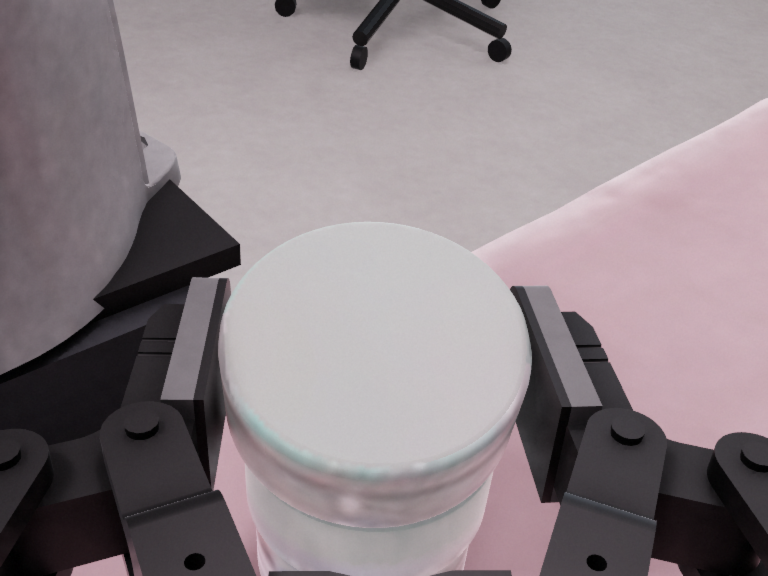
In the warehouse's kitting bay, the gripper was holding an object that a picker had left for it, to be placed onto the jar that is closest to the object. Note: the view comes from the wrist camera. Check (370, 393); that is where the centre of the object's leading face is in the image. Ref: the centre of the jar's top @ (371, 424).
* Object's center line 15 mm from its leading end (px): (375, 348)
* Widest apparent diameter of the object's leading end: 288 px
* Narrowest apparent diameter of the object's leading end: 243 px
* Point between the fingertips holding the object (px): (371, 327)
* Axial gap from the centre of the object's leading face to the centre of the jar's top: 9.0 mm
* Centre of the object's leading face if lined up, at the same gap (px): (374, 392)
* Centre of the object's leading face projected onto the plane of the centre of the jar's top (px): (368, 424)
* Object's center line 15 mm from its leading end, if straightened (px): (375, 335)
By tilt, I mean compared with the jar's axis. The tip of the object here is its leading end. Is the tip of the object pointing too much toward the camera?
No
